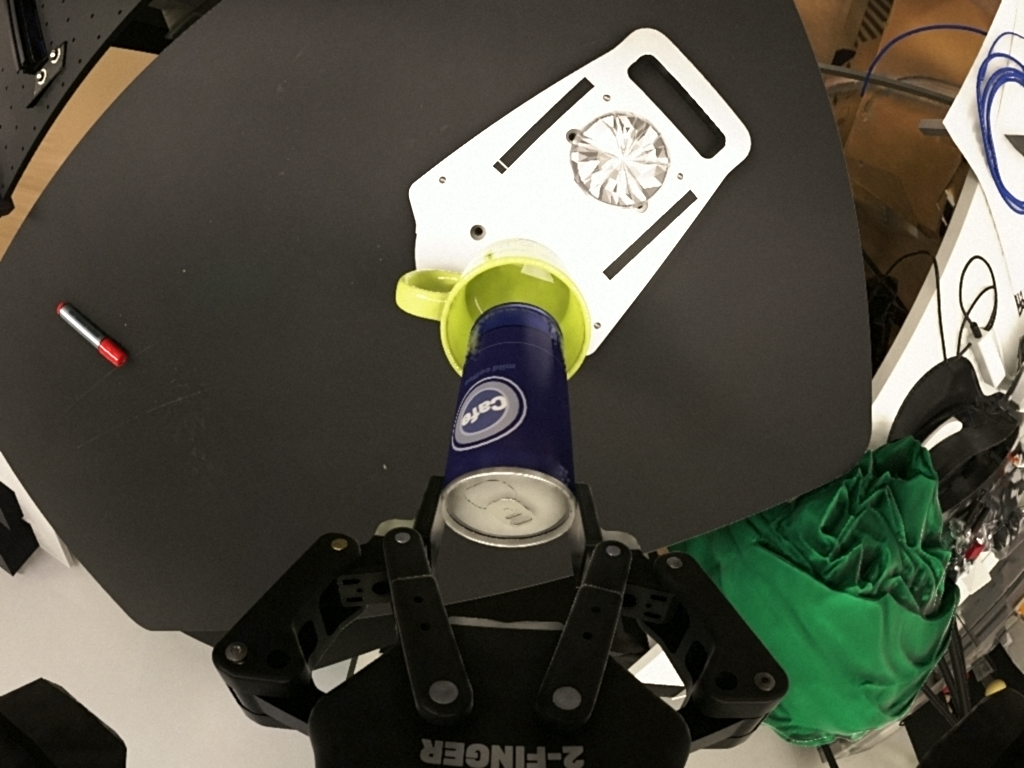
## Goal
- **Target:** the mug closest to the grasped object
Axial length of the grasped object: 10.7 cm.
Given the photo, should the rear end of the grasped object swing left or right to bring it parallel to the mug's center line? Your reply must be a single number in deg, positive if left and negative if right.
0
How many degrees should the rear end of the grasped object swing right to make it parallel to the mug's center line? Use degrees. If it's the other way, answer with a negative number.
0
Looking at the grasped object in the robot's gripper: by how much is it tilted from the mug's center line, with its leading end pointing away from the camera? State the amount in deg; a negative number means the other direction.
-16
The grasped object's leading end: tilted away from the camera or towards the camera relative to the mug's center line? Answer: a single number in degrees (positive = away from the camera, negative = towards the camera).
-16
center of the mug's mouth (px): [515, 332]
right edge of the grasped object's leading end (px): [563, 343]
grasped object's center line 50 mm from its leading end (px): [513, 407]
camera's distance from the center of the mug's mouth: 26.0 cm
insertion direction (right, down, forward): [0.02, -0.43, 0.90]
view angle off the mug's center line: 19°
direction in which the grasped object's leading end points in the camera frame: [0.04, -0.66, 0.75]
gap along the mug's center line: 14.4 mm
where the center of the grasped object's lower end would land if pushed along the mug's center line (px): [516, 332]
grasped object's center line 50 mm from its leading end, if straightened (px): [515, 382]
